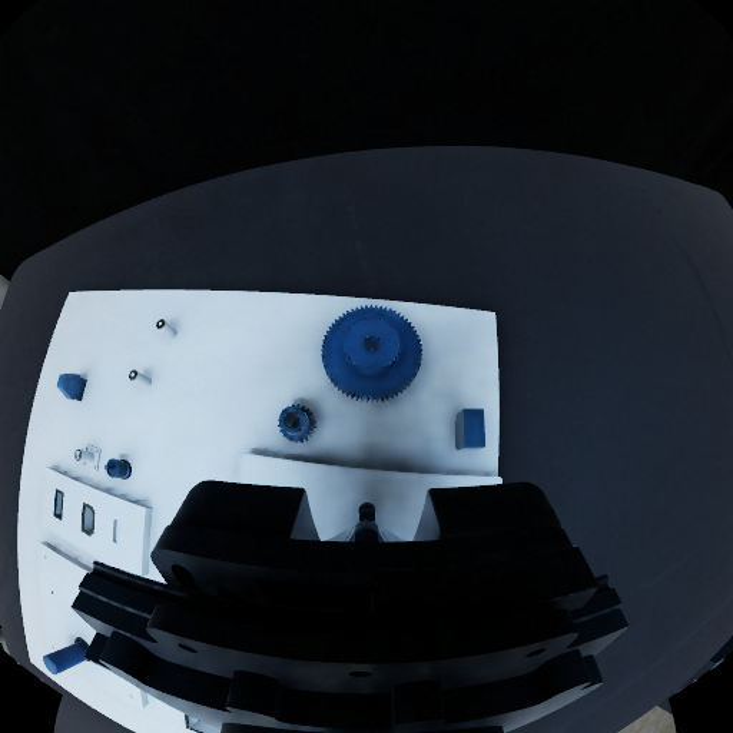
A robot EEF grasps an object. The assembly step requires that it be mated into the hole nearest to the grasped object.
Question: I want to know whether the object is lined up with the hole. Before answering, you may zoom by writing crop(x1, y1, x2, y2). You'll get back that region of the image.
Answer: crop(290, 410, 440, 560)
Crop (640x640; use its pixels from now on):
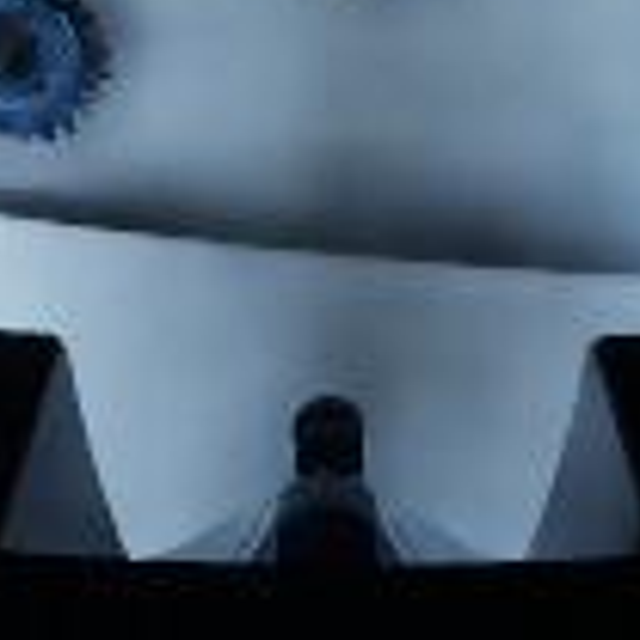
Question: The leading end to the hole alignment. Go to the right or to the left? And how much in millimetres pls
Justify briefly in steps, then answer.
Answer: Leading end at [330, 434], hole at [329, 430]
Gap along the axis ≈ 3.0 mm
Pushed straight in, it lands at [330, 432]
Its miss has a component of 1.5 px to the right
Scale that way ≈ 8.0 px/mm
Offset = 1.5 / 8.0 = 0.2 mm
So: left, 0.2 mm
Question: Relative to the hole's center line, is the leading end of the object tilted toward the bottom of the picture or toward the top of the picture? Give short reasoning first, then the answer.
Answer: Leading end at [330, 434]
20 mm back along its center line: [327, 517]
If it were straight, that would be at [330, 451]
The difference has a component of 68.0 px toward the bottom of the picture
At about 8.61 px/mm, that's 68.0 / 8.61 = 7.9 mm
Its tail end leans asin(7.9 / 20) = 23° that way, so its leading end points toward the top of the picture
So: up
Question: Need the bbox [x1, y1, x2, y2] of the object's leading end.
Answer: [297, 406, 363, 461]
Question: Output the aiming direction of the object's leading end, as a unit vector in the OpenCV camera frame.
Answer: [0.02, -0.08, 1.00]
